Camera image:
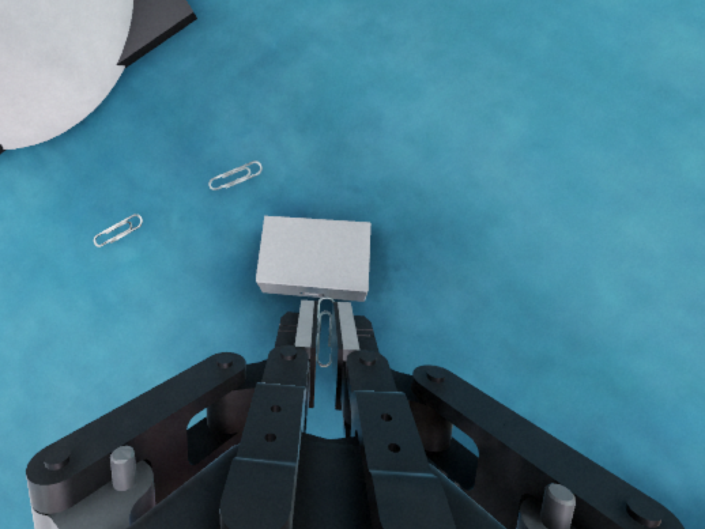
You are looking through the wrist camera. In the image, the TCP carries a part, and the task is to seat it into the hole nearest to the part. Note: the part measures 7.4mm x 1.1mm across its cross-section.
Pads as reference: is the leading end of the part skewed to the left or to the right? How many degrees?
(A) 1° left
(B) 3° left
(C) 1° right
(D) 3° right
D

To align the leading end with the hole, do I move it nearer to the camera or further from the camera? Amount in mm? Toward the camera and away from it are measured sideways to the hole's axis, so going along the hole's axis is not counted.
Hard to tell from this view: somewhere between 0.0 mm and 11.0 mm further. A closer look or another angle would help.

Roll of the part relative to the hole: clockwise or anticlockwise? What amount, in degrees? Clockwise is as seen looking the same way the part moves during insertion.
Unclear from this view: somewhere between 13° clockwise and 23° anticlockwise. A closer look or another angle would help.

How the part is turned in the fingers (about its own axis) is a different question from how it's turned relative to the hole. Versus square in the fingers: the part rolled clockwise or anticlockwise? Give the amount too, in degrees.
Unclear from this view: somewhere between 12° clockwise and 23° anticlockwise. A closer look or another angle would help.

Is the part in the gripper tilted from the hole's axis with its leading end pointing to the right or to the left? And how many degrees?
0°

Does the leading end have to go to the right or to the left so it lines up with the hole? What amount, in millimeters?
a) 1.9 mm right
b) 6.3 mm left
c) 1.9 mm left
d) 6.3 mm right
b

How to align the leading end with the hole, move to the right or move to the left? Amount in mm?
6.3 mm left
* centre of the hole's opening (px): [312, 294]
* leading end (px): [327, 296]
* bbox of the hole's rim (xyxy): [300, 292, 323, 296]
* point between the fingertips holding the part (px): [324, 332]
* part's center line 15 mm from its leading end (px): [324, 333]
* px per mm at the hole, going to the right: 2.3
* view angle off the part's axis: 80°
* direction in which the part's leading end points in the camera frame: [0.11, -0.94, 0.33]
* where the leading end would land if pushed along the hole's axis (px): [327, 293]
